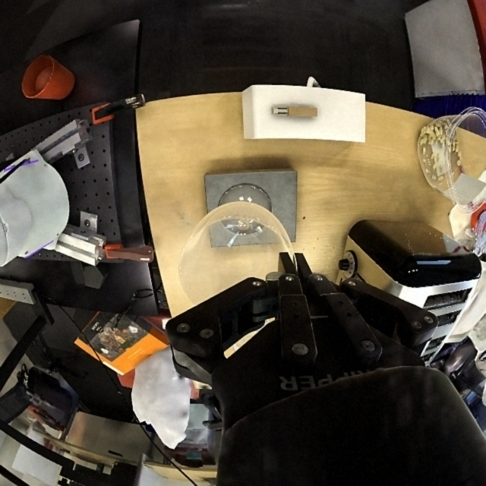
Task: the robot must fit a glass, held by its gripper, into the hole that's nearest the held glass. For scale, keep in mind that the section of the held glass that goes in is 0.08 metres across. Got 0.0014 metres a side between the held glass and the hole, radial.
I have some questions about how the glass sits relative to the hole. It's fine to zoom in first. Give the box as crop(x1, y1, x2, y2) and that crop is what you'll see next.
crop(150, 100, 400, 350)
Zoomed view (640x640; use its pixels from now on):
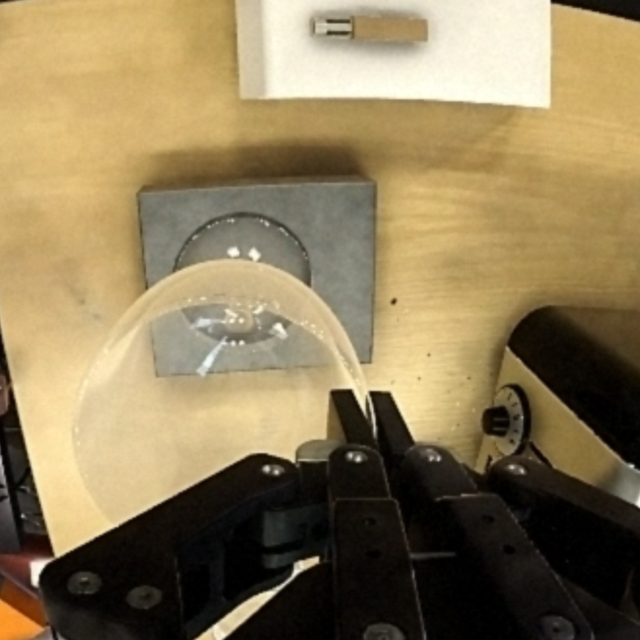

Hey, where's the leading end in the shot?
(243, 286)

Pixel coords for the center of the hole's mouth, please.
(242, 280)

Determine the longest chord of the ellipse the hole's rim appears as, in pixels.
138 px

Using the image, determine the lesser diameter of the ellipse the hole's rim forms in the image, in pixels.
131 px

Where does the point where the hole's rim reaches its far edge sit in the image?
(254, 343)

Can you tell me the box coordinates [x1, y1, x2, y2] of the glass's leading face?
[174, 217, 312, 352]

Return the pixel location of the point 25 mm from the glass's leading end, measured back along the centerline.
(242, 295)

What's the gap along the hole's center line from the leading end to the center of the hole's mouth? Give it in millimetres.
Can't tell exactly at this size: probably 0 to 22 mm. A closer look would help.

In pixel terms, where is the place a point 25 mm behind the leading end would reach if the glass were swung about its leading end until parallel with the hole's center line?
(246, 300)

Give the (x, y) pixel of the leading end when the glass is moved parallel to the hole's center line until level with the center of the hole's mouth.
(242, 279)

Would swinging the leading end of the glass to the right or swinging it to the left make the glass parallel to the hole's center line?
Left

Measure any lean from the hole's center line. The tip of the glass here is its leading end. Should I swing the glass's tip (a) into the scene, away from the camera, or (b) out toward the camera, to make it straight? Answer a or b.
b

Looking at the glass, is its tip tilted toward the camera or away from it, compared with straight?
away

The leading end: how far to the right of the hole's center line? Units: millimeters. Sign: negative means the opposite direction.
-0.1

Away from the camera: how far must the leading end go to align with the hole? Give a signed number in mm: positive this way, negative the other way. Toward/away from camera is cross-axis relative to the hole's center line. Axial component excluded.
0.4

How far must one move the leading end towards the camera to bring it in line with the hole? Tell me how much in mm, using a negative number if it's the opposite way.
-0.4
